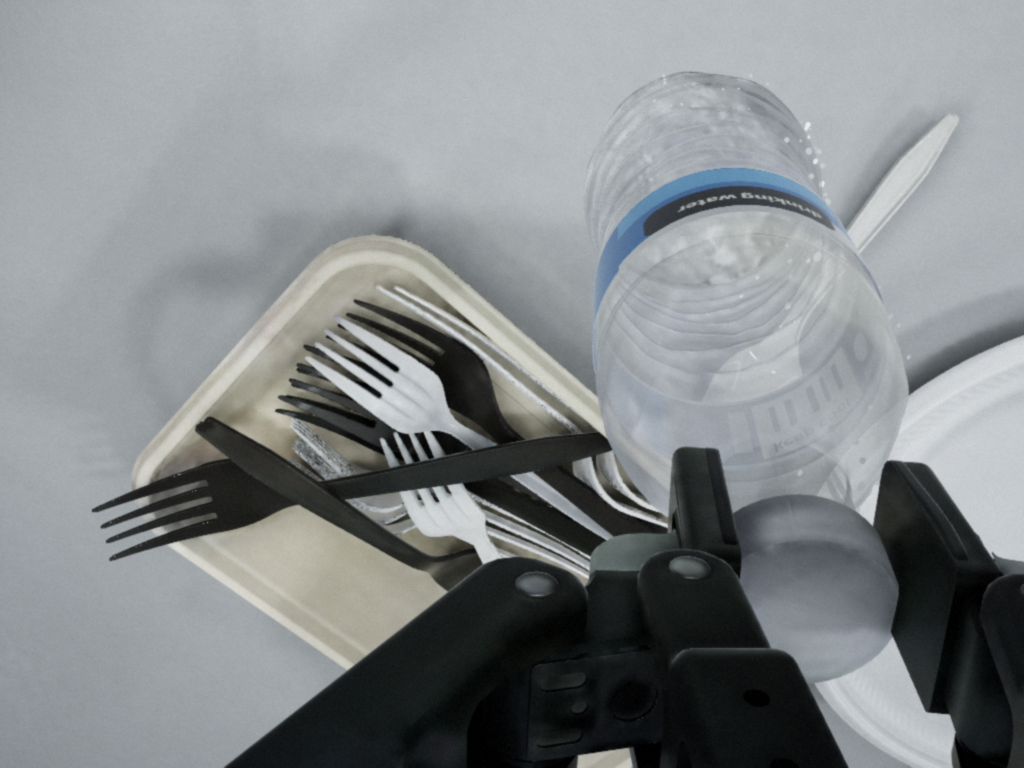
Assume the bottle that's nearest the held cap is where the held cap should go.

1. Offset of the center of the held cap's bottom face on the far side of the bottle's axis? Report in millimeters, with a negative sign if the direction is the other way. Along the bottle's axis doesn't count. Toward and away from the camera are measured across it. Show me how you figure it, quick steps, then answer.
Leading end at (789, 565), bottle at (782, 537)
Gap along the axis ≈ 1.0 mm
Pushed straight on, it lands at (788, 562)
Its miss has a component of 25.4 px farther from the camera
Scale that way ≈ 4.91 px/mm
Offset = 25.4 / 4.91 = 5.2 mm
Answer: 5.2

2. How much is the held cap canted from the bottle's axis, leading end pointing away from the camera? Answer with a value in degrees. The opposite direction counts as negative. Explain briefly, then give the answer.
If it were straight, the held cap would be seen about 40° from end-on
It's seen about 40° from end-on
Its tail end leans 40 - 40 = 0°
Answer: 0

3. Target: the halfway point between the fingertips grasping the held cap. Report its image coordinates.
(791, 508)

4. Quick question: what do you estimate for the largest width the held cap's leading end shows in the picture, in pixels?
188

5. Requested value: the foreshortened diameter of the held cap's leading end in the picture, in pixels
142

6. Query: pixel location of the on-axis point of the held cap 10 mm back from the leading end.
(799, 608)

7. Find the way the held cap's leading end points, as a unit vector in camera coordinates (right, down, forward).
[0.08, -0.49, 0.87]

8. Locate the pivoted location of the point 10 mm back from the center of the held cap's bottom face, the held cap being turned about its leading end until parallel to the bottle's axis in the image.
(800, 607)
